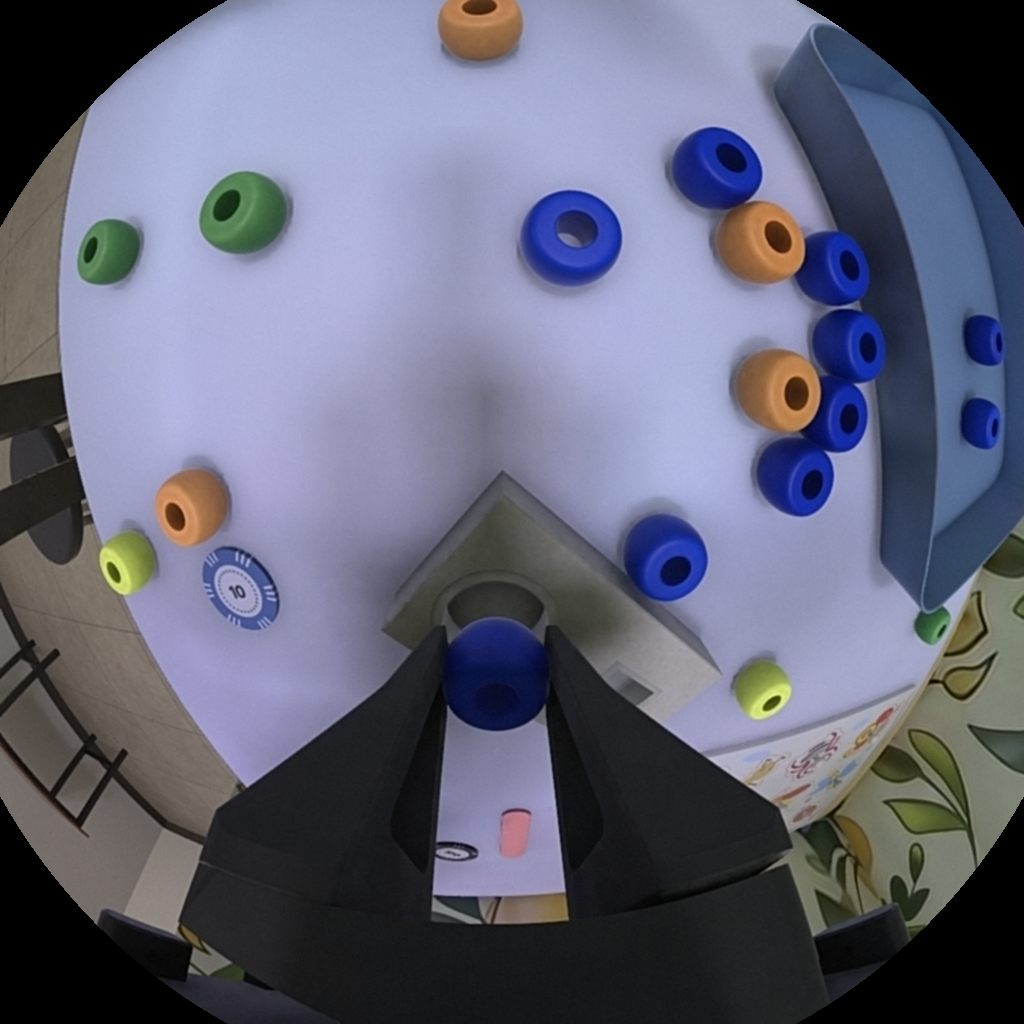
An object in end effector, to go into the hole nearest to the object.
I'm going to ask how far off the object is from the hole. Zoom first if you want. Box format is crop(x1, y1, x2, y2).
crop(340, 490, 590, 740)
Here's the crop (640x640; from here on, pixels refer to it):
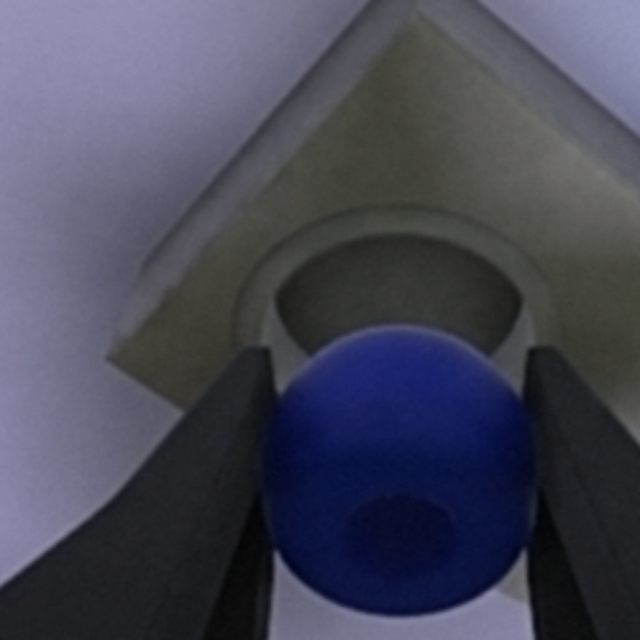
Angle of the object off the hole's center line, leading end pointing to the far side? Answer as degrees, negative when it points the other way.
6
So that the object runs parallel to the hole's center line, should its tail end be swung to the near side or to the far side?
far side
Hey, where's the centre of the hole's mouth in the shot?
(397, 349)
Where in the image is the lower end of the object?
(399, 413)
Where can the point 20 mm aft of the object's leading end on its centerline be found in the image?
(399, 530)
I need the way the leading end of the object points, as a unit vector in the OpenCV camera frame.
[-0.04, -0.26, 0.97]
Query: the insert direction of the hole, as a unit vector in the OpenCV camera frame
[-0.03, -0.36, 0.93]
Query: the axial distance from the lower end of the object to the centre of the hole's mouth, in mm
12 mm
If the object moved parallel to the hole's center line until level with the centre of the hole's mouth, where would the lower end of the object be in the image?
(400, 347)
